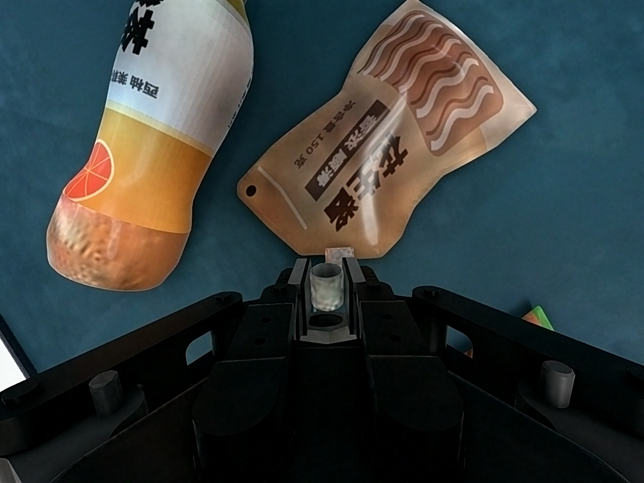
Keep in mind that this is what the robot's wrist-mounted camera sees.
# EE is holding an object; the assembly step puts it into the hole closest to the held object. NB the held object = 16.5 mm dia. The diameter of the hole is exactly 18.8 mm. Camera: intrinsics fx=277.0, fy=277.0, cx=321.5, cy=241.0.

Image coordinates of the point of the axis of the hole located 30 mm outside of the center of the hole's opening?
(321, 259)
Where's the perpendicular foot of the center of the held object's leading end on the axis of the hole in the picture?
(323, 304)
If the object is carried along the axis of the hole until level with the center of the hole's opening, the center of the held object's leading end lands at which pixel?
(328, 316)
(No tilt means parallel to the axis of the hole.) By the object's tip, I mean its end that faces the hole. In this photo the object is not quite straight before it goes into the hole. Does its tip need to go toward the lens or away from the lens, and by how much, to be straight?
Toward the lens, 22°
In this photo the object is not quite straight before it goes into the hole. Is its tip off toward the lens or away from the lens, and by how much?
Away from the lens, 22°
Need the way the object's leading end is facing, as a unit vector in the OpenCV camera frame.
[0.04, 0.90, 0.43]
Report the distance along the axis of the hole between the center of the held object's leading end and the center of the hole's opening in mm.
8 mm
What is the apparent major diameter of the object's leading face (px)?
32
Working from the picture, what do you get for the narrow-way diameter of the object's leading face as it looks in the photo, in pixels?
20
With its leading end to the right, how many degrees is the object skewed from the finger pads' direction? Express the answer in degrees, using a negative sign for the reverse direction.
0
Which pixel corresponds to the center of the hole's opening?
(324, 319)
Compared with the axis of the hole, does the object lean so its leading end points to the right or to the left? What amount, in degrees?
0°
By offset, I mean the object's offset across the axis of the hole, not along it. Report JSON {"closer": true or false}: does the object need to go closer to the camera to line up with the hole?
{"closer": true}
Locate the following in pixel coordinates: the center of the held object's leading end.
(327, 302)
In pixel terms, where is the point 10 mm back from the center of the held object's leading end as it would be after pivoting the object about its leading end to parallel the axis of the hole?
(326, 282)
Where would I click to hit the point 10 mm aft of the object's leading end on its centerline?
(327, 285)
